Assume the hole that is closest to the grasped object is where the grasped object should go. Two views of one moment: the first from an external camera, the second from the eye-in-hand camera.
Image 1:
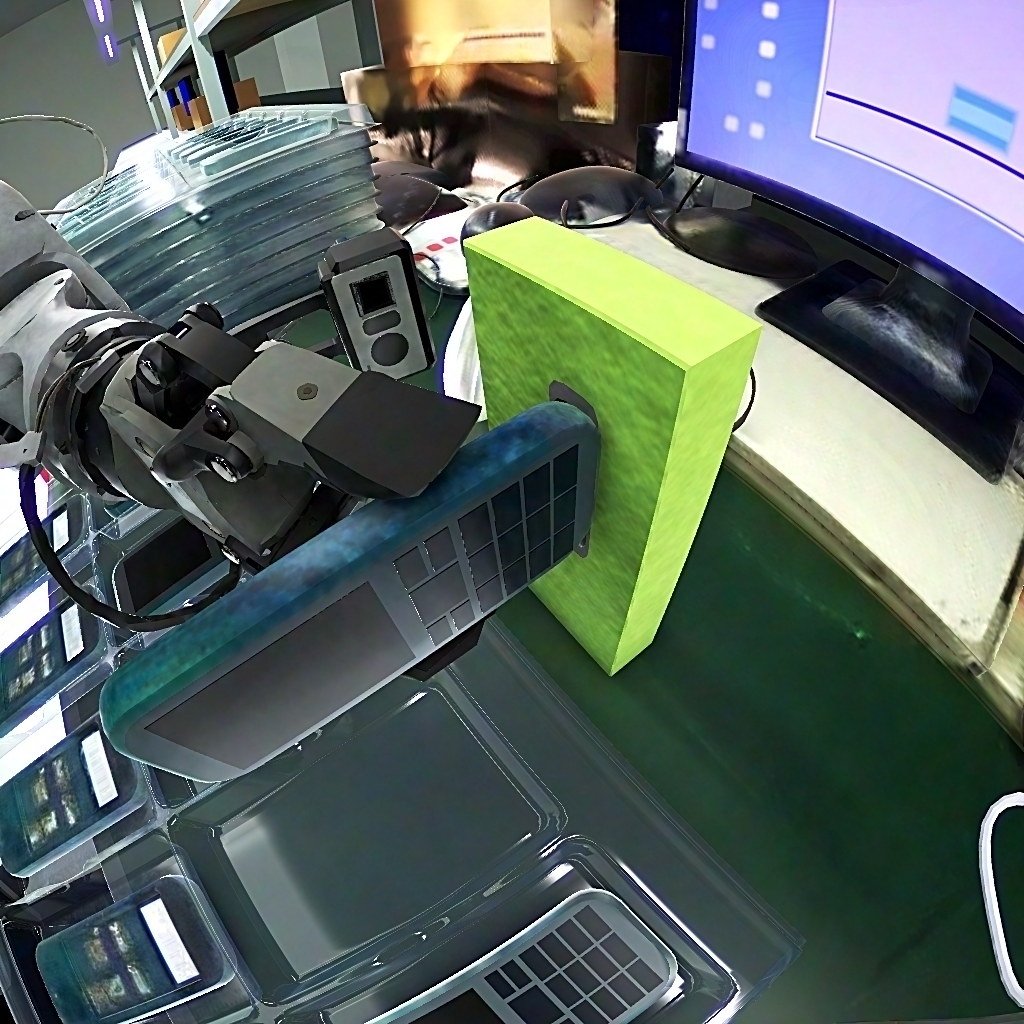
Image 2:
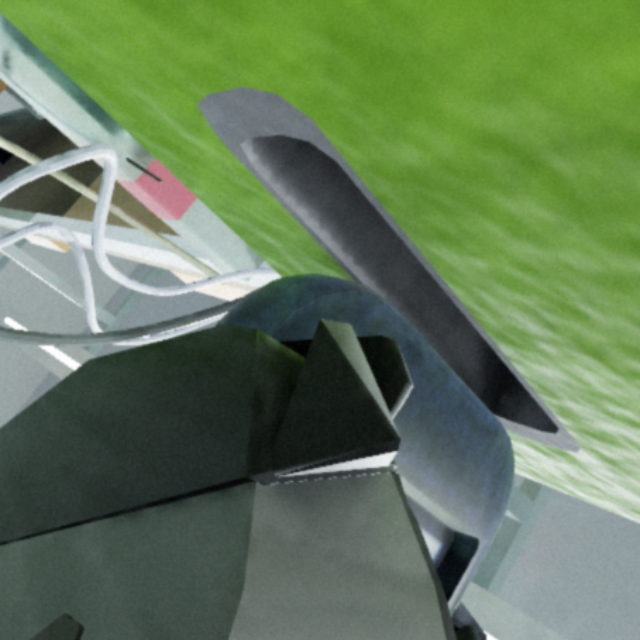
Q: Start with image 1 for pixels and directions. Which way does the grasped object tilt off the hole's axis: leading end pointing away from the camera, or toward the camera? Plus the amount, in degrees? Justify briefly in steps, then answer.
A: If it were straight, the grasped object would be seen about 62° from end-on
It's seen about 62° from end-on
Its back end leans 62 - 62 = 0°
Final answer: 0 degrees

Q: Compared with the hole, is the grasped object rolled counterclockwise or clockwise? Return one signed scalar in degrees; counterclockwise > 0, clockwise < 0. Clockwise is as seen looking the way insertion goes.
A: -1

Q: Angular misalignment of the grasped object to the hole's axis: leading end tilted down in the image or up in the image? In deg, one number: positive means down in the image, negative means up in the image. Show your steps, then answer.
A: Leading end at (586, 469)
50 mm back along its center line: (421, 578)
If it were straight, that would be at (420, 576)
The difference has a component of 1.6 px down in the image
At about 4.4 px/mm, that's 1.6 / 4.4 = 0.4 mm
Its back end leans asin(0.4 / 50) = 0° that way
Final answer: 0

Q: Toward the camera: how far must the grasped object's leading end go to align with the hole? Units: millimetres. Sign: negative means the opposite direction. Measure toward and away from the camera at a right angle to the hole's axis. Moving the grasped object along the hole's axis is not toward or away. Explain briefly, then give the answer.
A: Image 1: leading end at (586, 469), hole at (571, 481)
Image 2: leading end at (432, 359), hole at (424, 313)
Let g be the gap along the axis, d the offset away from image 1's camera, and s the offset downward in image 1
s ≈ -0.4 mm
In image 1 it looks -5.1 mm out along the axis: 0.9 g + 0.43 d = -5.1
In image 2 it looks 4.6 mm out along the axis: 0.95 g - 0.31 d + 0.1 s = 4.6
Solving: g = 0.6 mm, d = -13.1 mm
Final answer: -13.1
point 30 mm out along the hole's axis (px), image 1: (483, 538)
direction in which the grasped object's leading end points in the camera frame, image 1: [0.79, -0.52, 0.32]
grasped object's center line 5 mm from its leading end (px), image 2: (413, 389)
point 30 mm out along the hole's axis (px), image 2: (279, 540)
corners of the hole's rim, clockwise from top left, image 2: (226, 139), (311, 131), (568, 440), (485, 412)
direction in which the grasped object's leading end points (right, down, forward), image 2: [0.52, -0.81, 0.29]
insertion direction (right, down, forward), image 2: [0.51, -0.81, 0.29]
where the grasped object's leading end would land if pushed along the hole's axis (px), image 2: (434, 355)
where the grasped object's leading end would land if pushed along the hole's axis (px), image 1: (588, 468)

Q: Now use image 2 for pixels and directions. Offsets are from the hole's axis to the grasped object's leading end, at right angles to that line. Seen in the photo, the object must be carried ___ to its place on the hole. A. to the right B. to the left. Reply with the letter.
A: B
